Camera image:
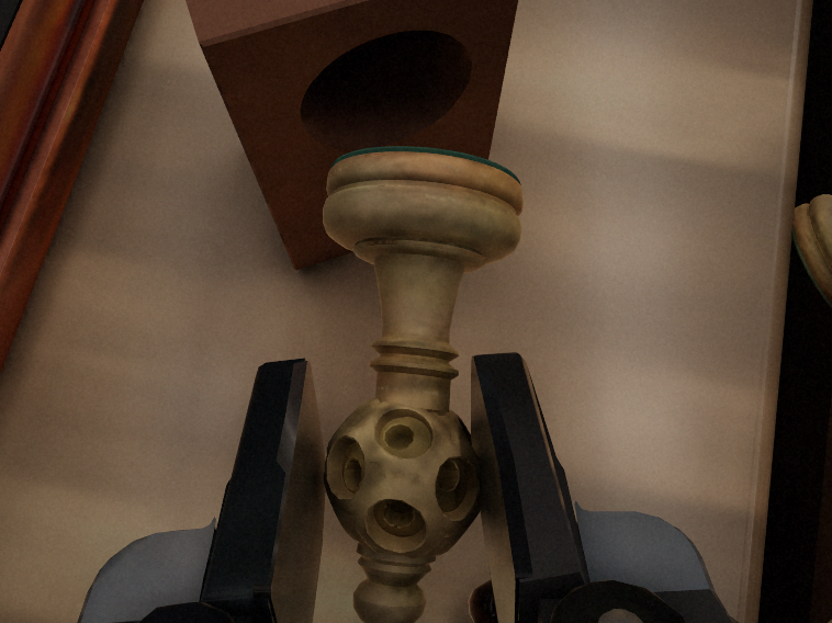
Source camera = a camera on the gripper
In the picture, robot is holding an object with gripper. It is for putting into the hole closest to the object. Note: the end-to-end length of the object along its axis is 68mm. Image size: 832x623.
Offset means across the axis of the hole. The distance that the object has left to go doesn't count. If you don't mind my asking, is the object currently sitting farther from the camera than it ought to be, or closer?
closer
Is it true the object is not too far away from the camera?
Yes
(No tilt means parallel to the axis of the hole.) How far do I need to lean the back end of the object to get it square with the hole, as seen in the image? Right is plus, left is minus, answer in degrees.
25°
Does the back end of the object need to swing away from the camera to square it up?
No
